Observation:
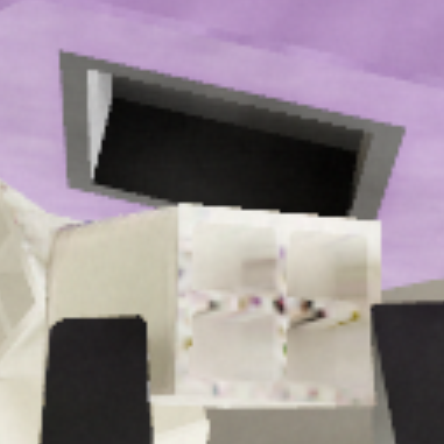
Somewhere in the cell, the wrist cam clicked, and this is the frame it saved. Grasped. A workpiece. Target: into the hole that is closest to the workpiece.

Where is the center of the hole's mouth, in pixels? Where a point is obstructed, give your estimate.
[221, 160]
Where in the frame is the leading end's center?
[208, 224]
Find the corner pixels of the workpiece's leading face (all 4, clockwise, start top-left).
[48, 226], [179, 203], [380, 221], [232, 242]
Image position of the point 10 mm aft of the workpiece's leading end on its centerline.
[205, 353]
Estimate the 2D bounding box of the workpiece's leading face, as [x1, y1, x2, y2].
[48, 203, 380, 242]
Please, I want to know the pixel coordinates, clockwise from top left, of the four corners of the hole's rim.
[87, 69], [373, 133], [341, 241], [91, 183]
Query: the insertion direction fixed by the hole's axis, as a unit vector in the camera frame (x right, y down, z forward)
[0.24, -0.85, 0.48]
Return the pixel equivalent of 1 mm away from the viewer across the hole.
3.9
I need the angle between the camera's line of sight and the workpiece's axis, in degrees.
84 deg
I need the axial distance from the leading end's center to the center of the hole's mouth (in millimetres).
5.6 mm
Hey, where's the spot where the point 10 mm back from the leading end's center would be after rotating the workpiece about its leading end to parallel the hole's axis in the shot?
[182, 347]
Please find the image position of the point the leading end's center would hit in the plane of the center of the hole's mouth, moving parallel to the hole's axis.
[222, 158]
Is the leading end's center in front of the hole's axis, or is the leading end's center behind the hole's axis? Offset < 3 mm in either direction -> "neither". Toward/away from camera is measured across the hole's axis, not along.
neither
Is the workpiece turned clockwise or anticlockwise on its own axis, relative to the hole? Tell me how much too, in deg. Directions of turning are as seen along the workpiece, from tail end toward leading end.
Clockwise, 27 deg
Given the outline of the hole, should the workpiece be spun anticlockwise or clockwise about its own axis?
Anticlockwise
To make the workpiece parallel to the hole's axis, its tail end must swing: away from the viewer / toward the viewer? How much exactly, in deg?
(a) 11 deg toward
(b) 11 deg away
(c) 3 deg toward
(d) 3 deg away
a
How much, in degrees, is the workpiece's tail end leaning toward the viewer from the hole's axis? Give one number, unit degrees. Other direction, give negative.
-11
